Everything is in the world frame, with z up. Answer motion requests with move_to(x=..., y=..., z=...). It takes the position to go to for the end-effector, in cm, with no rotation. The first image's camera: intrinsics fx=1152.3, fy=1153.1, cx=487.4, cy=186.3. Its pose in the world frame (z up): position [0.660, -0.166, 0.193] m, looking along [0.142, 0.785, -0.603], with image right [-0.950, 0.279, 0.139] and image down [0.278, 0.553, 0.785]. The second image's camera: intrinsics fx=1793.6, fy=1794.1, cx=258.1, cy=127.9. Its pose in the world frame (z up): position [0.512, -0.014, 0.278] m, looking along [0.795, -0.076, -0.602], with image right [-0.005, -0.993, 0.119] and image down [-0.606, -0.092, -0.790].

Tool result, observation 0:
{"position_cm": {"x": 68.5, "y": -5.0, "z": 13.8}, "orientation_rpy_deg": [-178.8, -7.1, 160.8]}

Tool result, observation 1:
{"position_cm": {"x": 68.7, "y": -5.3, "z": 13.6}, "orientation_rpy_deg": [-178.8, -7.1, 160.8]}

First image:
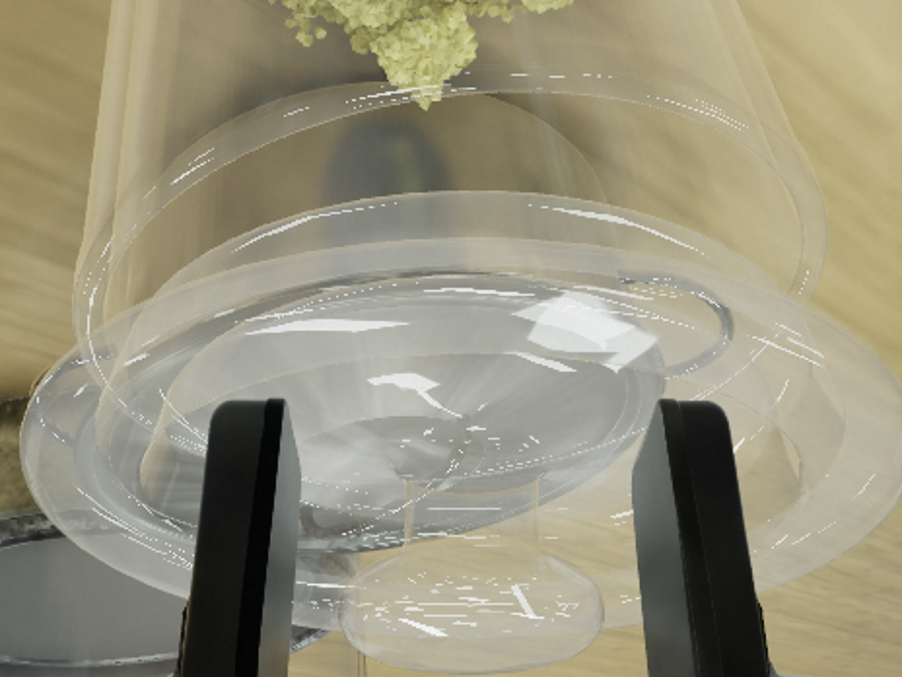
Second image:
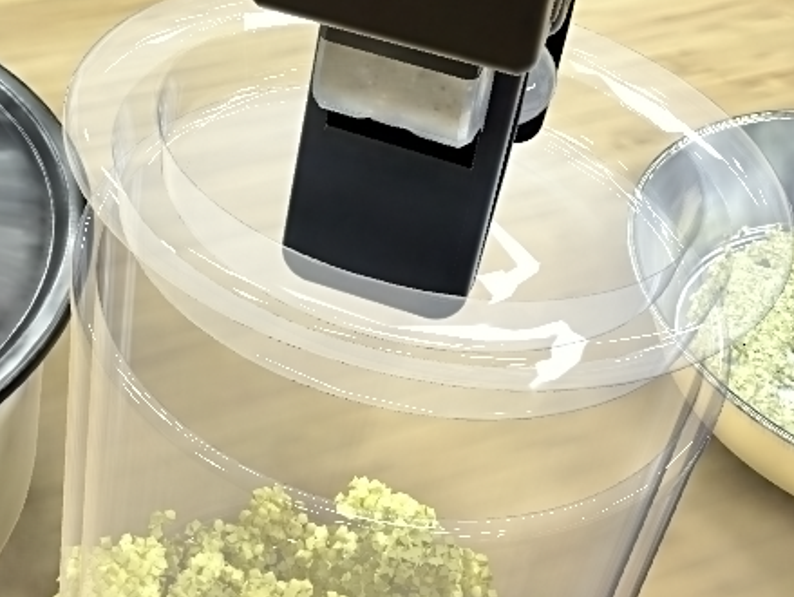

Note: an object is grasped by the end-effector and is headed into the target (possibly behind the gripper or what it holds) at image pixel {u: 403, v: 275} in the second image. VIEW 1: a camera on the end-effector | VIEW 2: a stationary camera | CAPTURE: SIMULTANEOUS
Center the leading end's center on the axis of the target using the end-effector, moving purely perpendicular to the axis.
move_to(x=68.7, y=-5.3, z=13.6)
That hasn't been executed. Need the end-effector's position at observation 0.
{"x": 68.5, "y": -5.0, "z": 13.8}
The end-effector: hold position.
move_to(x=68.7, y=-5.3, z=13.6)
